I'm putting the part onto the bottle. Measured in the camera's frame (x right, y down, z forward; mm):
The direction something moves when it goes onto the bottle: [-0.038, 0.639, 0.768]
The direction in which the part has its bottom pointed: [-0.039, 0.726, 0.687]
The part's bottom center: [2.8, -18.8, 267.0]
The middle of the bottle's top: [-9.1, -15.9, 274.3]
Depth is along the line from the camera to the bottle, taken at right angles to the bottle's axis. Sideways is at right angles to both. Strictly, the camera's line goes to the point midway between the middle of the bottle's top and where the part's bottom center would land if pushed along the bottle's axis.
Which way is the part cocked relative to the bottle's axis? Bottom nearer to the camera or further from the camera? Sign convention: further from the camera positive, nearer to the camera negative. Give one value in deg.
-6.8
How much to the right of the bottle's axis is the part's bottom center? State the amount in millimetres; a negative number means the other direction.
+11.6
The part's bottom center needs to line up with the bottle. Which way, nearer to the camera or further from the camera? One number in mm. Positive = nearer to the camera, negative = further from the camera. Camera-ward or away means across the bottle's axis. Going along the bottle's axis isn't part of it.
-2.2
